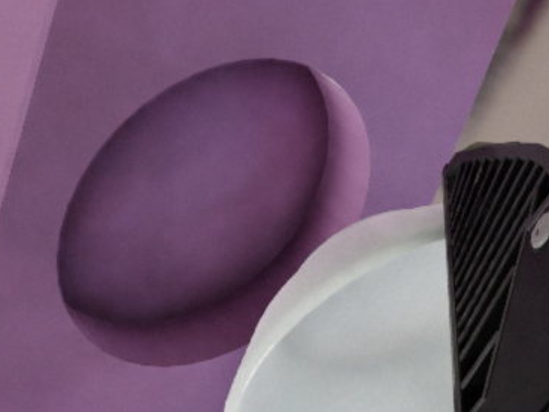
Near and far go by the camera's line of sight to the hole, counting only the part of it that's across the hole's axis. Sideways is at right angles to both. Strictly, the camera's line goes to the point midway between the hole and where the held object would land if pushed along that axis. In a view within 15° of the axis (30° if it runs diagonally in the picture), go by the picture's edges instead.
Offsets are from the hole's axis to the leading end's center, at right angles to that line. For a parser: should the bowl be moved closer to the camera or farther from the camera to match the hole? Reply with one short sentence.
It should be moved closer to the camera.
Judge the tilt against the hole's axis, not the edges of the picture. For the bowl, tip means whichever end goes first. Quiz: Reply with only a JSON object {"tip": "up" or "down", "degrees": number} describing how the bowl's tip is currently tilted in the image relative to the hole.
{"tip": "up", "degrees": 15}
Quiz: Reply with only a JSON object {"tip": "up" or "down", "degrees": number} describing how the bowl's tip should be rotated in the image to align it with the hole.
{"tip": "down", "degrees": 15}
